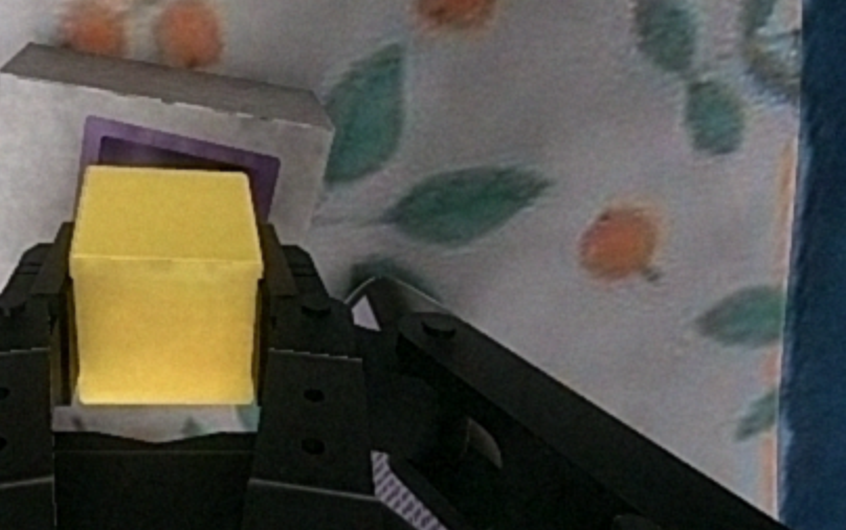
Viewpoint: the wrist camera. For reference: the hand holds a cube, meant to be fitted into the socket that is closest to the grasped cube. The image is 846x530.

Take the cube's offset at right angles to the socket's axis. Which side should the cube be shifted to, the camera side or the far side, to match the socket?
The far side, 3.8 mm.
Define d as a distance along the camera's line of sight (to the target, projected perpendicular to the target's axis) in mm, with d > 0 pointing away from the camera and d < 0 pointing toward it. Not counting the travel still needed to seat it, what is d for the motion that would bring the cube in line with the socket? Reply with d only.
3.8
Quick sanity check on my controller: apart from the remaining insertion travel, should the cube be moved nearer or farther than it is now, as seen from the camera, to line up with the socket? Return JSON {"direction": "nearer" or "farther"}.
{"direction": "farther"}
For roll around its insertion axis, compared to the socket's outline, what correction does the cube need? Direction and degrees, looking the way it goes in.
Clockwise 10°
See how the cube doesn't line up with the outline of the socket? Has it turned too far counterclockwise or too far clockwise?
counterclockwise
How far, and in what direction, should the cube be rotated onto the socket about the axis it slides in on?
10 degrees clockwise
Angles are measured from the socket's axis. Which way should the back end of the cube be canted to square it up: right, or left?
It should be canted left.
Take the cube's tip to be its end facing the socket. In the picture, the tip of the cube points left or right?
left
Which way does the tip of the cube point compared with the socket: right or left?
Left
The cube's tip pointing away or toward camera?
toward
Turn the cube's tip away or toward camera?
away
